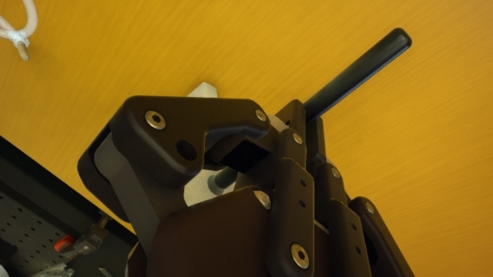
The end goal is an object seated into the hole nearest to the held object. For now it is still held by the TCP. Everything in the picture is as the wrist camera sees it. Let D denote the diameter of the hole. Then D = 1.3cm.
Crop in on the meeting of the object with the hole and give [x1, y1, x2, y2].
[170, 160, 270, 260]
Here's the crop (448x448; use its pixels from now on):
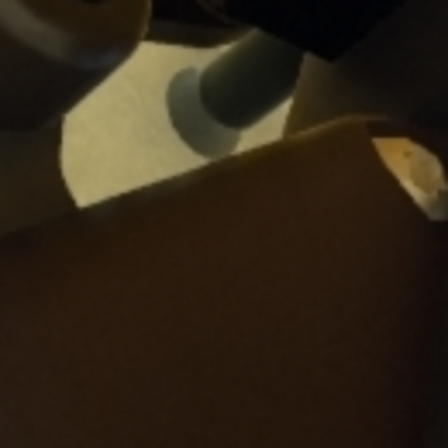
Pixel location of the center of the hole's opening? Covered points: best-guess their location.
(204, 112)
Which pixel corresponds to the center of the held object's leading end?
(218, 105)
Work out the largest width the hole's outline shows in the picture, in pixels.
98 px
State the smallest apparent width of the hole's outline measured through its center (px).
67 px
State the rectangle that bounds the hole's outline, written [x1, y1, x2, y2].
[166, 67, 241, 158]
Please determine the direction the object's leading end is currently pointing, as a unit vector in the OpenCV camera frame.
[-0.65, 0.55, 0.51]
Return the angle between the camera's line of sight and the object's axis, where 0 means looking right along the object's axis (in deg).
51.0°
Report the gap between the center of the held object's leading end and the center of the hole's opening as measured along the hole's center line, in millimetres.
5 mm
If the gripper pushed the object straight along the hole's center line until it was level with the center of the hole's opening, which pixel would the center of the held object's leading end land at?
(191, 120)
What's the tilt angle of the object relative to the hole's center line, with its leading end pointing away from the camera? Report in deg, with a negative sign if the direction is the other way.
-3.2
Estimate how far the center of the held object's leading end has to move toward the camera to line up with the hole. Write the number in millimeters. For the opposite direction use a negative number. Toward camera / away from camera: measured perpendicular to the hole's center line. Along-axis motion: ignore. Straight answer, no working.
-3
